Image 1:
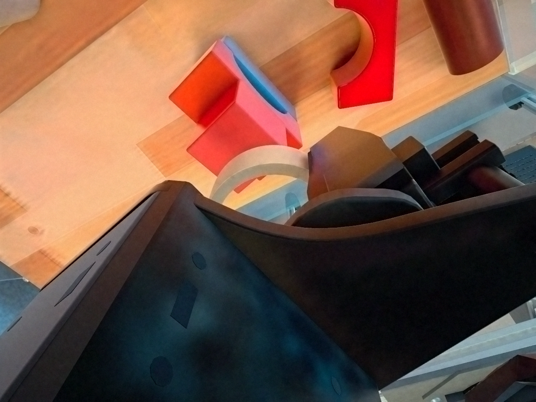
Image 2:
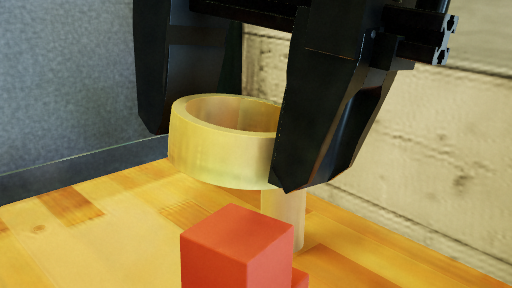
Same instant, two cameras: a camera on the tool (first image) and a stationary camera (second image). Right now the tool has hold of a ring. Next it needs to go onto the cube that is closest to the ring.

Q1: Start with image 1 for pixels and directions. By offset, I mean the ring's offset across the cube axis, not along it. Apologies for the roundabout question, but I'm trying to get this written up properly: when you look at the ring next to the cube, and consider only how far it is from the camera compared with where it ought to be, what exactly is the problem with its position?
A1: It's too far from the camera
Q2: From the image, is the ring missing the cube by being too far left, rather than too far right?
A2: No
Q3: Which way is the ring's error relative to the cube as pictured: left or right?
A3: Right
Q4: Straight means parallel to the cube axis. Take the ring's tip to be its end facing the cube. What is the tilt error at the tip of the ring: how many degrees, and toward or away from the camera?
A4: 8° away from the camera
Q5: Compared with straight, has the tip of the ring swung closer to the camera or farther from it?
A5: farther
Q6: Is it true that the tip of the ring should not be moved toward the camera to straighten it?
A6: No
